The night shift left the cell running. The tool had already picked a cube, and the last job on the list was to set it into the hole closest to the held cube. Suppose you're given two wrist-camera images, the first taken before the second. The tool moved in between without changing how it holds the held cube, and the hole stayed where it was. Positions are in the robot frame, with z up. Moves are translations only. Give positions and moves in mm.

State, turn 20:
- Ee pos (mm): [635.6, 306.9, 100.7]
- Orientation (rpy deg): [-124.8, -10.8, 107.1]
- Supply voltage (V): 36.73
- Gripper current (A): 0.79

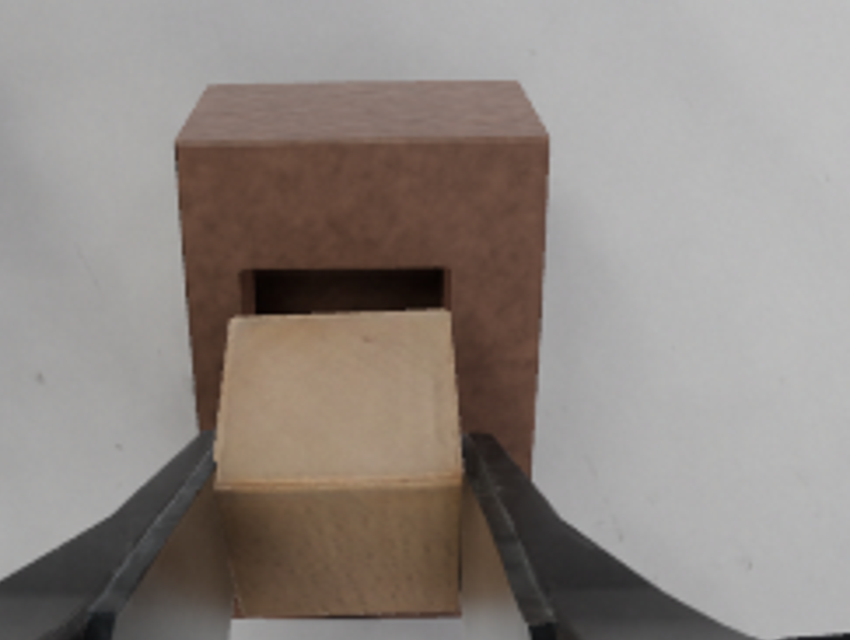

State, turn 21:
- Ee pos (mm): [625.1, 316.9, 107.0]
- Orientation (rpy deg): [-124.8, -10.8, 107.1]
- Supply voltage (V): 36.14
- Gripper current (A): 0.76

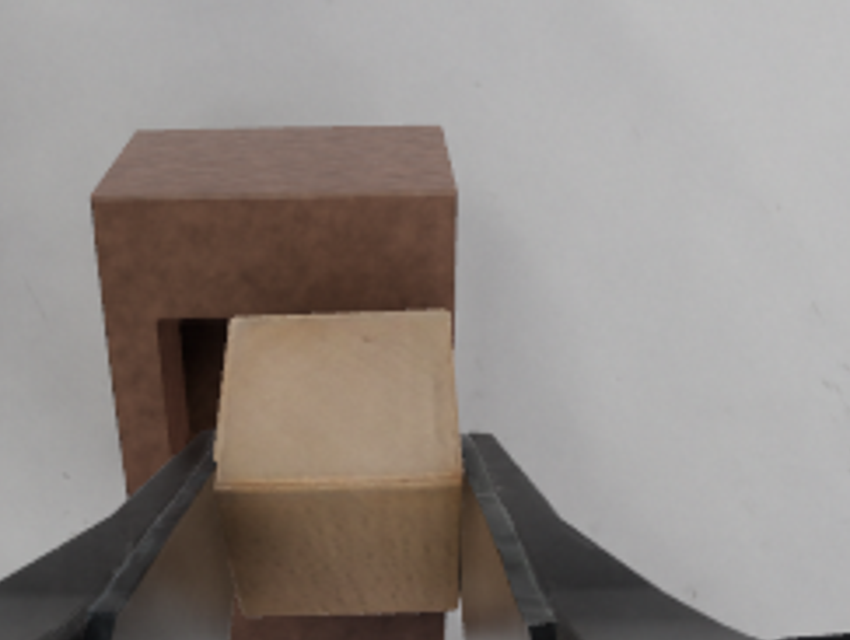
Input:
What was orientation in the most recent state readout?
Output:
[-124.8, -10.8, 107.1]

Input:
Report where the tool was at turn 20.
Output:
[635.6, 306.9, 100.7]

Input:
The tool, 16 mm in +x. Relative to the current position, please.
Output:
[16.0, 0.0, 0.0]
